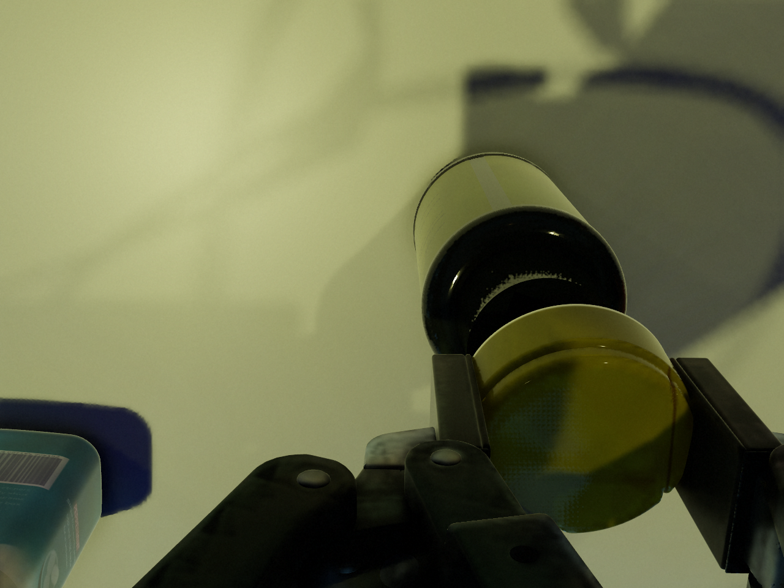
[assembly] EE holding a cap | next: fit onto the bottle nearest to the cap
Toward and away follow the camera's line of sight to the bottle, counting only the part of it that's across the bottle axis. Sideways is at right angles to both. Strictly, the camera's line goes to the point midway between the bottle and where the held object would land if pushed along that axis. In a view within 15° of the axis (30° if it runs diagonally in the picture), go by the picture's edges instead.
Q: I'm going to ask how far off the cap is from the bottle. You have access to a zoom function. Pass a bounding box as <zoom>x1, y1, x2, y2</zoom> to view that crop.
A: <zoom>370, 188, 770, 588</zoom>
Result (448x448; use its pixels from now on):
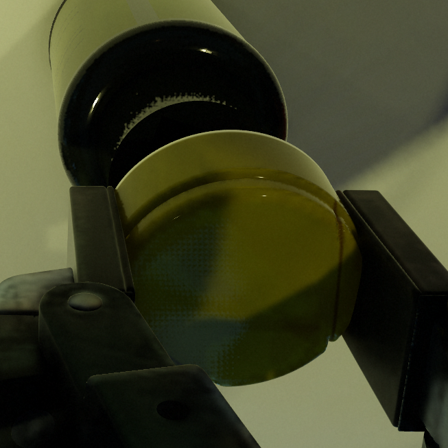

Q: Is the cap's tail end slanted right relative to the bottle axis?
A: No

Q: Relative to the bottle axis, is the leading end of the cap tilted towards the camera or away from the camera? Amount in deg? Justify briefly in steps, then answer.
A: Leading end at [218, 231]
10 mm back along its center line: [229, 268]
If it were straight, that would be at [230, 258]
The difference has a component of 9.9 px away from the camera
At about 5.61 px/mm, that's 9.9 / 5.61 = 1.8 mm
Its tail end leans asin(1.8 / 10) = 10° that way, so its leading end points towards the camera
So: Towards, 10°
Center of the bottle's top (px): [193, 181]
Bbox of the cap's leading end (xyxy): [100, 130, 337, 322]
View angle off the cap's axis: 38°
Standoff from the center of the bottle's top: 23.2 mm
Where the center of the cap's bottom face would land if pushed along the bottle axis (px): [195, 179]
